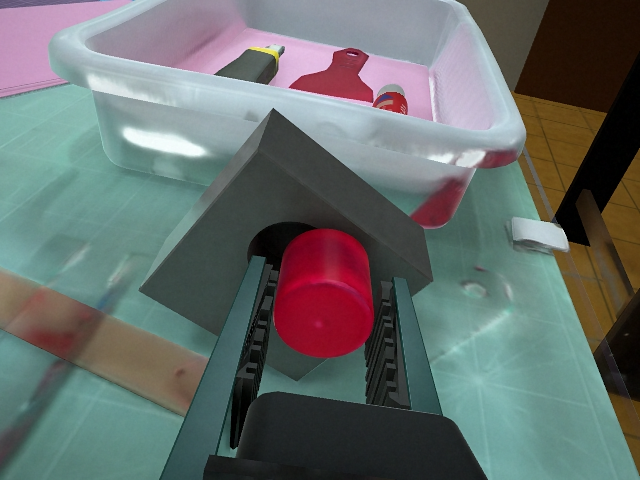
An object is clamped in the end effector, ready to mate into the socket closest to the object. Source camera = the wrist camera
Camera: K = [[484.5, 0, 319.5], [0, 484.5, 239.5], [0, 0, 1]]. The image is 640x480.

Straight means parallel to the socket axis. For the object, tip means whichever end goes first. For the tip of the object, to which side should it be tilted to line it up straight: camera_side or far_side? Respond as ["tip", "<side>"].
["tip", "camera_side"]
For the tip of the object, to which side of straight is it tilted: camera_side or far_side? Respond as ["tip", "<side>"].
["tip", "far_side"]
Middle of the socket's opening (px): (292,259)
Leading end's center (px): (325,264)
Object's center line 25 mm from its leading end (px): (321,315)
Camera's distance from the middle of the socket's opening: 16.2 cm
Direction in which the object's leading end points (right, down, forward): [0.05, -0.54, 0.84]
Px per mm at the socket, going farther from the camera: 2.3
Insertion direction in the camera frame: [0.06, -0.59, 0.81]
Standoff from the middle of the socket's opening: 2 mm
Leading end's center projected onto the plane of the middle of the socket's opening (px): (325,261)
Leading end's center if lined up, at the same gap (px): (292,262)
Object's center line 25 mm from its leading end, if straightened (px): (320,319)
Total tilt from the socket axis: 4°
